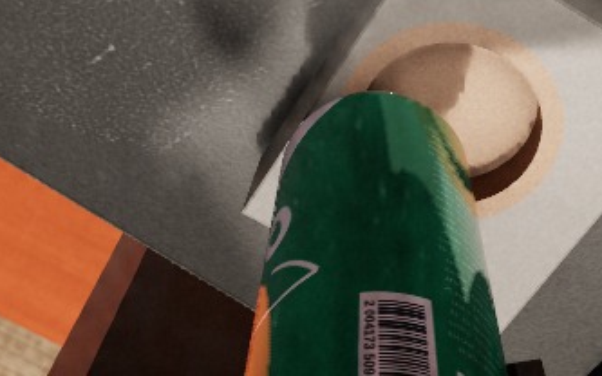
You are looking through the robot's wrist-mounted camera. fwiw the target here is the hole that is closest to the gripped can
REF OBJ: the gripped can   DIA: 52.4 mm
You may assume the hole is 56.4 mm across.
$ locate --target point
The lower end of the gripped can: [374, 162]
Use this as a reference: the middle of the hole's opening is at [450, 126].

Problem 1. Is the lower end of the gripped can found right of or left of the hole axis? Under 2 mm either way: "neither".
left

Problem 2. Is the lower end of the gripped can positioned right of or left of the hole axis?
left

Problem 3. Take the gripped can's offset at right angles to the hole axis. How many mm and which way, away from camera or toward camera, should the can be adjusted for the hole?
1 mm toward the camera.

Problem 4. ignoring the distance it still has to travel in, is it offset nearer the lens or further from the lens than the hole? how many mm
further from the lens, 1 mm

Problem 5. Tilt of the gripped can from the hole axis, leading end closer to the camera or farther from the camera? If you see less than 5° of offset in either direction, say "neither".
neither

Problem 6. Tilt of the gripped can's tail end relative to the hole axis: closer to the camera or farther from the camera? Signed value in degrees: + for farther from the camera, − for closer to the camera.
-1

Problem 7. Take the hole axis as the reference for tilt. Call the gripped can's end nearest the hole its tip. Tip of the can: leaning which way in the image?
Left

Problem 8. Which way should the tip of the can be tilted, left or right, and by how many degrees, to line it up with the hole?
Right, 4 degrees

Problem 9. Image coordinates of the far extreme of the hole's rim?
[443, 204]

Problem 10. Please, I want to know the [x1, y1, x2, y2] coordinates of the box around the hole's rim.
[358, 42, 542, 204]

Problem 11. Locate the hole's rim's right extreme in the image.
[541, 132]

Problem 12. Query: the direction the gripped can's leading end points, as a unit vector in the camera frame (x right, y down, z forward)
[-0.03, -0.35, 0.93]

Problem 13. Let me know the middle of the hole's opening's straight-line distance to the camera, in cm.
29.9 cm

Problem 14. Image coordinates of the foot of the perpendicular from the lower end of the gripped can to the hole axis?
[450, 164]

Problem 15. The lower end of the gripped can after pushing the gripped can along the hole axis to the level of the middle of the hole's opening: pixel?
[379, 125]
